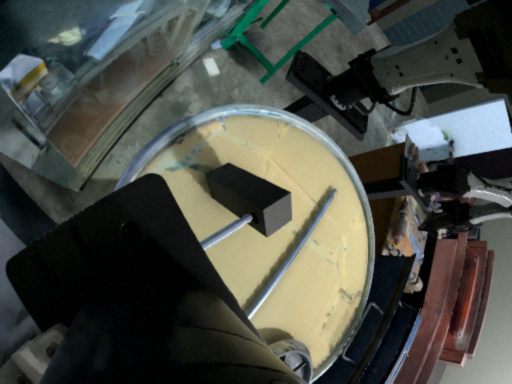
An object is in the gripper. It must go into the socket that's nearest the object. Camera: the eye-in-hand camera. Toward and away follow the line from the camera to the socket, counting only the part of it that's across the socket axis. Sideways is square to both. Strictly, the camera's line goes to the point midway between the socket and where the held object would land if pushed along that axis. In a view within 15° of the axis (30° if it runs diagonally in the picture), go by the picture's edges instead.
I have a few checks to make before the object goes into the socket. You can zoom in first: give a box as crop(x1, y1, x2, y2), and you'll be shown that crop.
crop(190, 170, 290, 270)
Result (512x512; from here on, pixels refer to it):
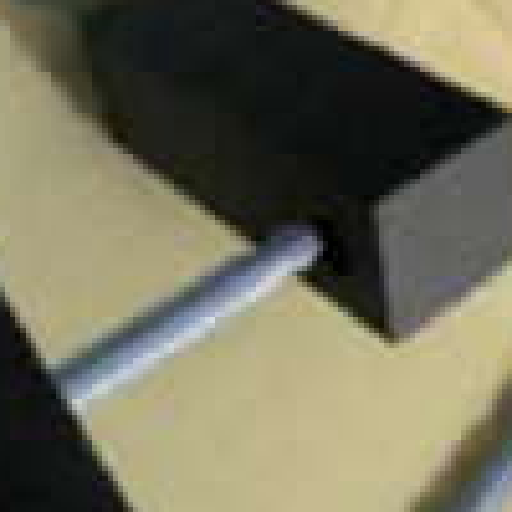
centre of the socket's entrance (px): (328, 244)
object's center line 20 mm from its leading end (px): (200, 306)
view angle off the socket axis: 64 degrees
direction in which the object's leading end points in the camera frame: [0.79, -0.47, 0.39]
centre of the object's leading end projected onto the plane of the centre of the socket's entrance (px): (326, 227)
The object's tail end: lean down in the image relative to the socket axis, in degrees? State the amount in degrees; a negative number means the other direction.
0
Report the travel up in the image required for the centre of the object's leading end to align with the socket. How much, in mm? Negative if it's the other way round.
-2.3
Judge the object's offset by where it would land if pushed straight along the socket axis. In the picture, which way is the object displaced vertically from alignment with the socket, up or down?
Up
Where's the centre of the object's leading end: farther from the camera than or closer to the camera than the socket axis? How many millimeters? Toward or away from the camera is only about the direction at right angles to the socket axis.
2.6 mm closer
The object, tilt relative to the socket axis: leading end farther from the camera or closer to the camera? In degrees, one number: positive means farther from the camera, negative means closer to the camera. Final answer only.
-7
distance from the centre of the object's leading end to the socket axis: 3.5 mm
